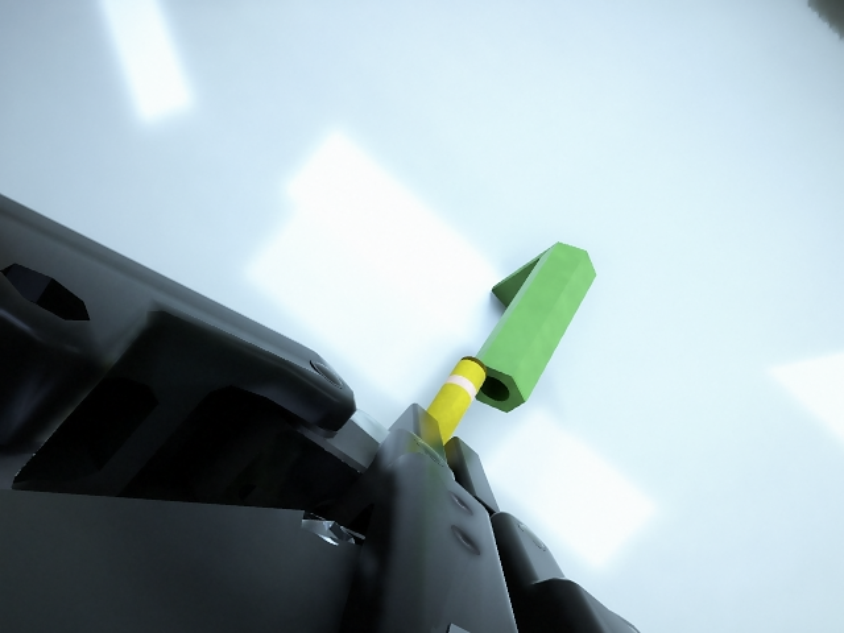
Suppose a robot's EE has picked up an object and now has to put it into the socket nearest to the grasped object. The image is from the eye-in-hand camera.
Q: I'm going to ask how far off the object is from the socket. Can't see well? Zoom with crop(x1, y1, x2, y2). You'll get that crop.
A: crop(400, 310, 560, 470)
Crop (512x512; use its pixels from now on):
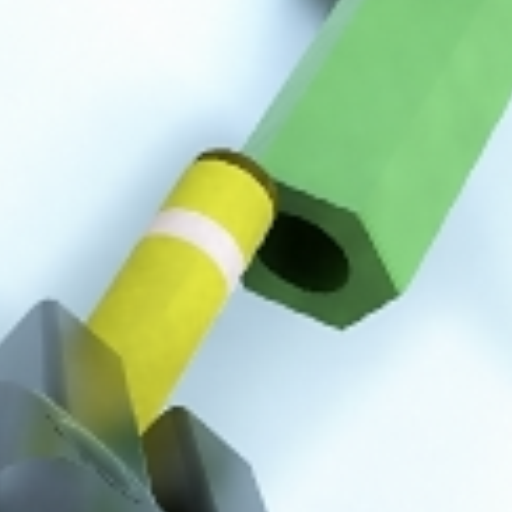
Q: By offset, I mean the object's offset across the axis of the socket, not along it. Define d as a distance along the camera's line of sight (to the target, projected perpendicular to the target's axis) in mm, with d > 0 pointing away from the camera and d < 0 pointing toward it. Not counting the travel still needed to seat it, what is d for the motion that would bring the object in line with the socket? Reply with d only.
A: 6.7
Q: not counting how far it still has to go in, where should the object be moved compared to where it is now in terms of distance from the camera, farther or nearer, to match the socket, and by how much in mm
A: farther, 6.7 mm
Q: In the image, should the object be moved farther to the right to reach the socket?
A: Yes
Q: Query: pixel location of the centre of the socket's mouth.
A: [299, 253]
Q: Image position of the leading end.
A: [236, 182]
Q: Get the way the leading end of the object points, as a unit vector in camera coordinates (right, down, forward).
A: [0.46, -0.59, 0.66]
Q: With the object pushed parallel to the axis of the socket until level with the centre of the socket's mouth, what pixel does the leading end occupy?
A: [249, 162]
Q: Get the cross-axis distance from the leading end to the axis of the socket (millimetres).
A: 9.8 mm
